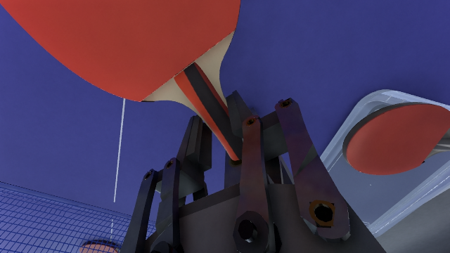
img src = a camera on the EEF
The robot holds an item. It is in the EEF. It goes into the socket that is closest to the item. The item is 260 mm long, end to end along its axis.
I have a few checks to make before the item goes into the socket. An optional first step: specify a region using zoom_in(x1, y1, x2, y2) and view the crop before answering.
zoom_in(170, 60, 300, 190)
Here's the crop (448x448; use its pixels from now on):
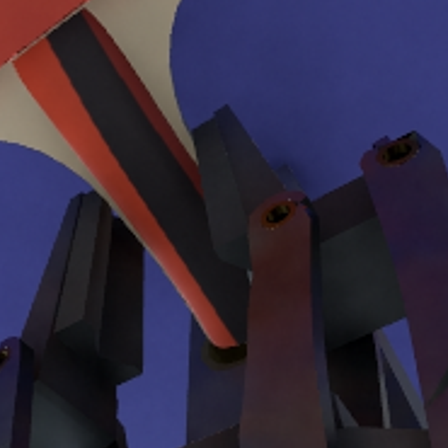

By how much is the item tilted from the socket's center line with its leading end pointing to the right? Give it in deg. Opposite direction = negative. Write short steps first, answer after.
Leading end at (254, 313)
50 mm back along its center line: (170, 199)
If it were straight, that would be at (165, 198)
The difference has a component of 3.8 px to the right
At about 3.41 px/mm, that's 3.8 / 3.41 = 1.1 mm
Its tail end leans asin(1.1 / 50) = 1° that way, so its leading end points to the left
=> -1

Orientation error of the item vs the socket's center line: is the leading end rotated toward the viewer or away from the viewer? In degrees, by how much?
away, 4 deg
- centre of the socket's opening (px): (253, 326)
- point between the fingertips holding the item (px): (166, 185)
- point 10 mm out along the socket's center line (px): (237, 306)
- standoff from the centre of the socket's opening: 4.8 mm
